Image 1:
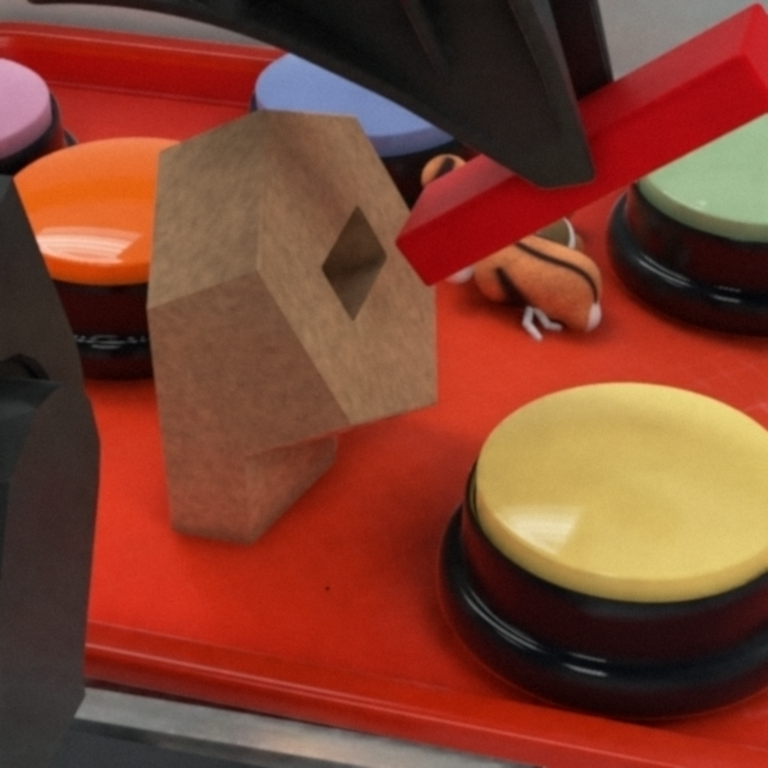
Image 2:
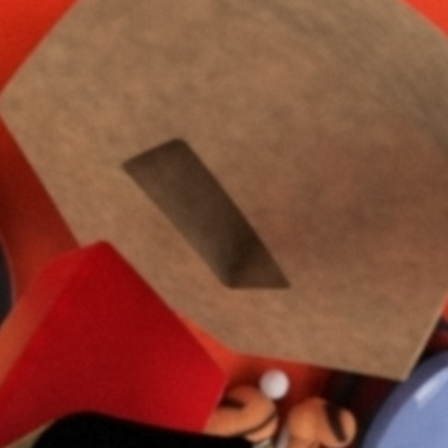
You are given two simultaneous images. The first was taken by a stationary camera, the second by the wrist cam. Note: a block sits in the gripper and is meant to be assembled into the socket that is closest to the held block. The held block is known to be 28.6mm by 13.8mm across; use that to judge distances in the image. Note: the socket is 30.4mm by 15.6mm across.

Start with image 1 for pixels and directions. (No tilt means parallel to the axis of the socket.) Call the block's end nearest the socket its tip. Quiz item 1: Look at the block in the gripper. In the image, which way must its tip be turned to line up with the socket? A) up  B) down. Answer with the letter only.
A
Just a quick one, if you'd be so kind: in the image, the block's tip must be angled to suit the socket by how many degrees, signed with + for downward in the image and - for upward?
-7.8°
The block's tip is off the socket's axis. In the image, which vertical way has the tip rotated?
Down
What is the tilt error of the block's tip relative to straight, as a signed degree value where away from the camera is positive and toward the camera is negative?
+3.4°
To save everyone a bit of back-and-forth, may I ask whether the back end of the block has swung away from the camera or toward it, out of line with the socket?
Toward
